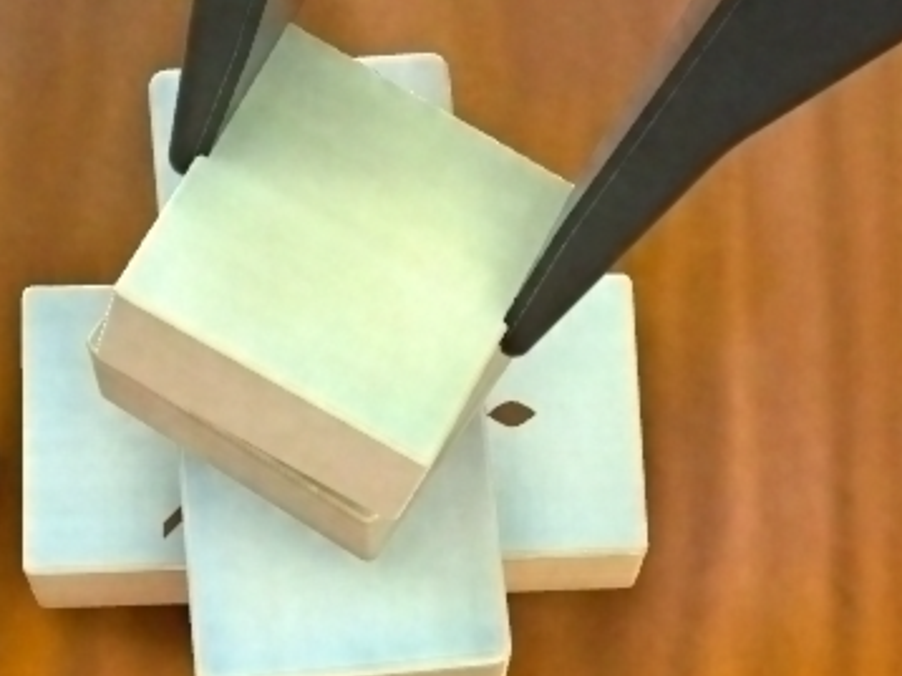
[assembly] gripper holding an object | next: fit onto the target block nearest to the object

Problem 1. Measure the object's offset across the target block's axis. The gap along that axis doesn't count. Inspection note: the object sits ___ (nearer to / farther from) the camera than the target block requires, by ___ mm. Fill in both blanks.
Nearer to, 3.0 mm
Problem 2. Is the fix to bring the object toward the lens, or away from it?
Away from the lens, 3.0 mm.
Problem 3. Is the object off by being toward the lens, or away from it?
Toward the lens, 3.0 mm.
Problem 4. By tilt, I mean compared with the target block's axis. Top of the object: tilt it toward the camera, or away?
Toward
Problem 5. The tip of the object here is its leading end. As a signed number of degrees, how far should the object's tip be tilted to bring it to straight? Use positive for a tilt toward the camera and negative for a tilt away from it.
-4°
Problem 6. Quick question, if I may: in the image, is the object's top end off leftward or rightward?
It is off 11° rightward.
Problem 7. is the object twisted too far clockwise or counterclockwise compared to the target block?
counterclockwise
